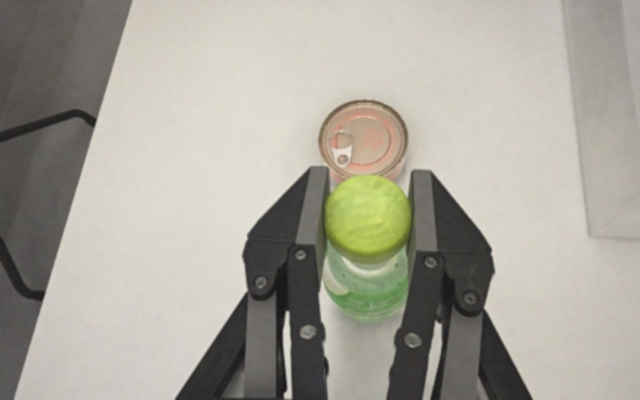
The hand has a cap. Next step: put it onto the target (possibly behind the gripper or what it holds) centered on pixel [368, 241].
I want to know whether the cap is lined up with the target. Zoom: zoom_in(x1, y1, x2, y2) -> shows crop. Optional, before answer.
zoom_in(310, 130, 510, 330)
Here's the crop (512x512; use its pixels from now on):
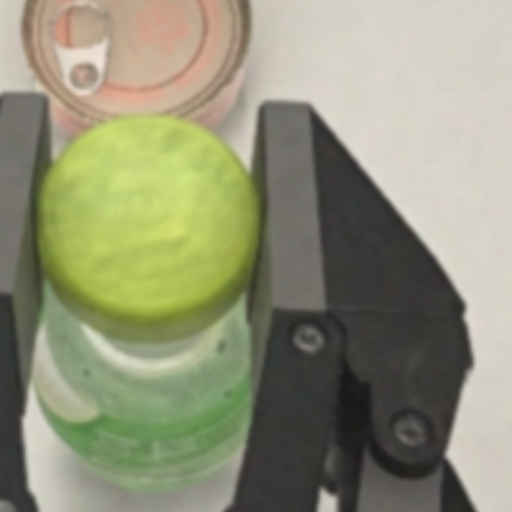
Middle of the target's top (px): (150, 284)
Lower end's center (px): (147, 239)
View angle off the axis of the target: 13 degrees
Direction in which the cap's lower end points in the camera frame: [0.11, 0.39, 0.91]
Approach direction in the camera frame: [0.12, 0.31, 0.94]
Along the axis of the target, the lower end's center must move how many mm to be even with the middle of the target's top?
Hard to tell from nearly end-on: probably 50 to 72 mm. A look from the side would help.
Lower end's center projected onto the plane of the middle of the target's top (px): (152, 315)
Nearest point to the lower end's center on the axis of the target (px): (145, 198)
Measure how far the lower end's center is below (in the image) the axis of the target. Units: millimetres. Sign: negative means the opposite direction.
6.0
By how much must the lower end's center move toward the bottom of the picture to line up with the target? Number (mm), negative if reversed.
-6.0
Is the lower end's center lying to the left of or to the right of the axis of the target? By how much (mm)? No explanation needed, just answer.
0.1 mm right
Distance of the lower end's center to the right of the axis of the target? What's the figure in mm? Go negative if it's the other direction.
0.1
